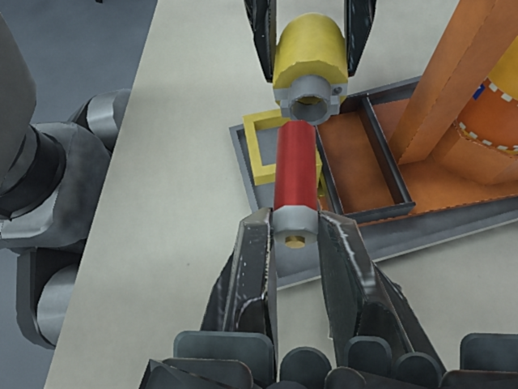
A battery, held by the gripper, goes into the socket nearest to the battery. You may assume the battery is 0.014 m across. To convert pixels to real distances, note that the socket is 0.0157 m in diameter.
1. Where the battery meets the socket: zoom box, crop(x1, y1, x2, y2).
crop(110, 0, 420, 310)
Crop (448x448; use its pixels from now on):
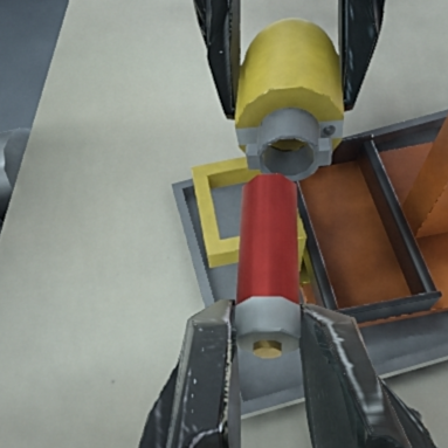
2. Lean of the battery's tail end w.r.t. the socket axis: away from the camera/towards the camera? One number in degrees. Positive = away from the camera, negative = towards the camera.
-1
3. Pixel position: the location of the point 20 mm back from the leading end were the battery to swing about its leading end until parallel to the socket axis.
(267, 253)
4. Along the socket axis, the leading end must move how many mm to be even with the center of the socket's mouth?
21.5 mm
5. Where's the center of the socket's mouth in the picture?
(288, 160)
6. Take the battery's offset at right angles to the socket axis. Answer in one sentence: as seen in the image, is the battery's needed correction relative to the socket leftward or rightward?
Its needed correction is rightward.
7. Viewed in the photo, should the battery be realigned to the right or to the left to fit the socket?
Right
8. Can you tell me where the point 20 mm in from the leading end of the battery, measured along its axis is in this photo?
(268, 252)
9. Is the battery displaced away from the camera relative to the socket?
No
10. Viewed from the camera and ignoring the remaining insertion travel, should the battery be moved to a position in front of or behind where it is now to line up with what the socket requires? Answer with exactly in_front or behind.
behind
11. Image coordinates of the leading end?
(269, 190)
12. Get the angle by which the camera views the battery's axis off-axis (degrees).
48
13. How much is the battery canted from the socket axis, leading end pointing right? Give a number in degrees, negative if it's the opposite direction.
-1
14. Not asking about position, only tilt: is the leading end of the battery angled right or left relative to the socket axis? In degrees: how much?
1 deg left
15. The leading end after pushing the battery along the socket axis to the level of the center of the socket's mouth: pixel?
(271, 134)
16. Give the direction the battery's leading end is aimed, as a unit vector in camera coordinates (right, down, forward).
[0.07, -0.86, 0.51]
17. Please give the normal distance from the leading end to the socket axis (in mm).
11.6
